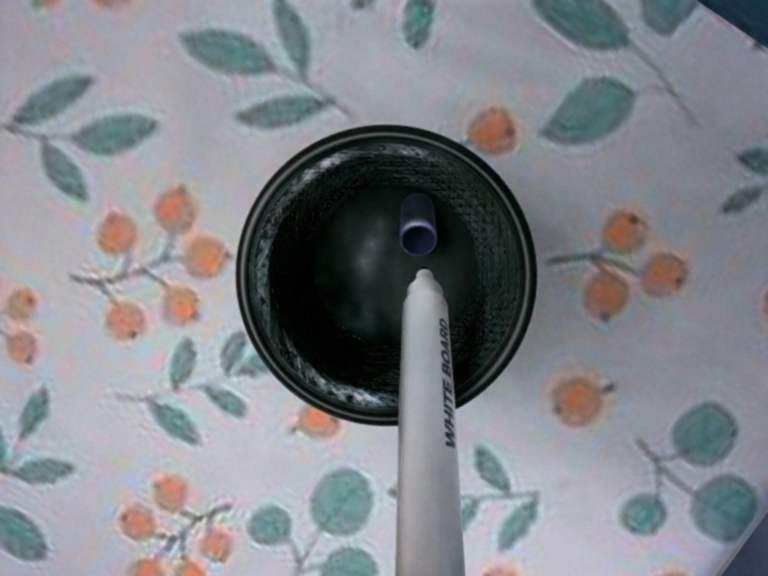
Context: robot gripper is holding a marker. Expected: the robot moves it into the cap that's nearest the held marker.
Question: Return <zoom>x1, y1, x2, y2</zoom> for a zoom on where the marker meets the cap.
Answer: <zoom>320, 160, 480, 320</zoom>
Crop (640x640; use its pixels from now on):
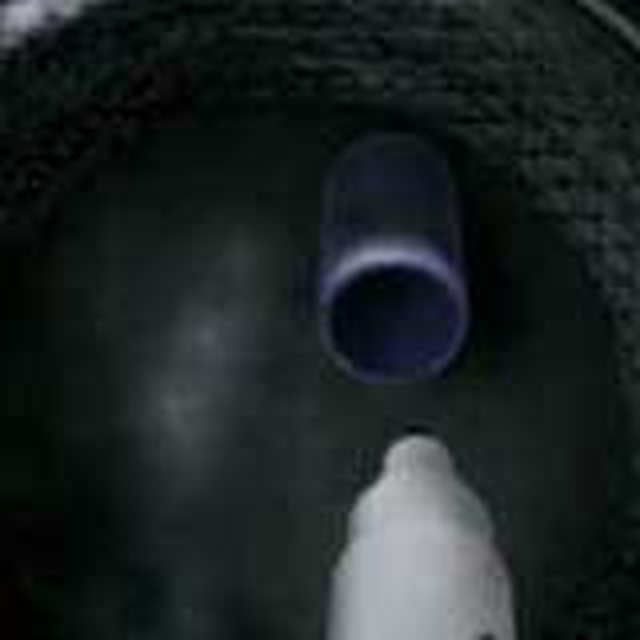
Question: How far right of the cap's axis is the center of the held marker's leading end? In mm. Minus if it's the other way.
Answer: 2.0
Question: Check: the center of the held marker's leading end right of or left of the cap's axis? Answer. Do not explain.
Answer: right
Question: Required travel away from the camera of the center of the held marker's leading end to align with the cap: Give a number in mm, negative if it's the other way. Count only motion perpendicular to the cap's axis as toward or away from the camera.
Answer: 1.8
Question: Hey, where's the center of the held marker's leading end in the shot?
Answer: [417, 431]
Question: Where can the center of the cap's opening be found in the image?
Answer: [393, 322]
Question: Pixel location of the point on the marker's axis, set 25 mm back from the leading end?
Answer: [420, 584]
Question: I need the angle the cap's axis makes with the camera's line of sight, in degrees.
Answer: 31.7°
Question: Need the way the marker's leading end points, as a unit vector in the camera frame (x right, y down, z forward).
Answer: [0.05, -0.56, 0.82]
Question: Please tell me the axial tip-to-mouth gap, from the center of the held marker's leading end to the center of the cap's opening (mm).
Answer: 23.0 mm
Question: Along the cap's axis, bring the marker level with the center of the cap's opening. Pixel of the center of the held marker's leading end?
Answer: [411, 307]
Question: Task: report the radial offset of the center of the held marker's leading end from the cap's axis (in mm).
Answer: 2.7 mm
